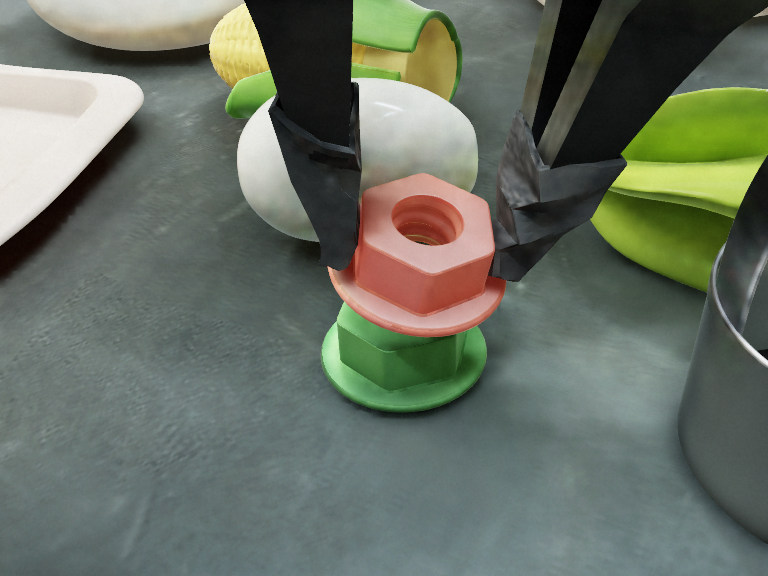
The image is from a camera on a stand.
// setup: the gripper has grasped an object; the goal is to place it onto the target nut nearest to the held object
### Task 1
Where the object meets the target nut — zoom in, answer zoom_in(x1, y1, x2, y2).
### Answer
zoom_in(250, 130, 520, 400)
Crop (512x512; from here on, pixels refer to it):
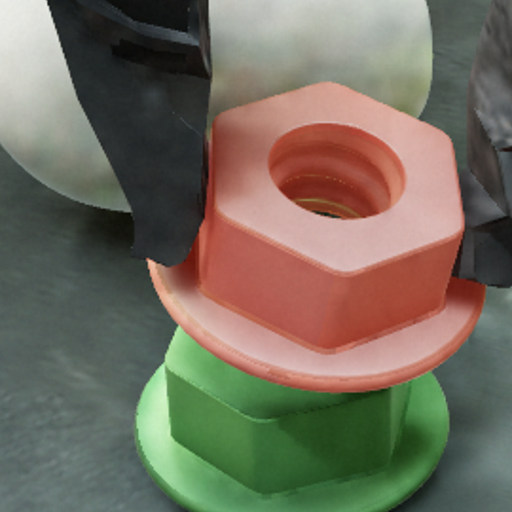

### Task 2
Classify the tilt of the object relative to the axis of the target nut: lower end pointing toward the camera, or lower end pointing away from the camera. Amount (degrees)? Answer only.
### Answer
away, 10°

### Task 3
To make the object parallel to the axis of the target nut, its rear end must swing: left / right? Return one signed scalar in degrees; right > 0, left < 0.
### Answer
-10

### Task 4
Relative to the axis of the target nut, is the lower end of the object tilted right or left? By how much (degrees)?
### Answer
left, 10°

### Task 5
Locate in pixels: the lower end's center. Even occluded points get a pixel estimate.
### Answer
(315, 264)

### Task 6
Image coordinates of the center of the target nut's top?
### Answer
(287, 333)

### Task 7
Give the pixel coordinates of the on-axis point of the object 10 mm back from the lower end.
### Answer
(331, 193)

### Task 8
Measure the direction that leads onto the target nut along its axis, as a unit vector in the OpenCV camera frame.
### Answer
[0.04, 0.79, 0.62]

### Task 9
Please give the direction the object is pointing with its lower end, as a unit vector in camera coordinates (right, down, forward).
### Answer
[-0.13, 0.67, 0.73]

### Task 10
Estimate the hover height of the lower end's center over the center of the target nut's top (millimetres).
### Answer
9.3 mm

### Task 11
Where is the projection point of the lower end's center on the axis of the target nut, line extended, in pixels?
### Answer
(285, 262)

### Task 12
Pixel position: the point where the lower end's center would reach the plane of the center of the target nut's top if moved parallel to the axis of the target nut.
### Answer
(317, 336)
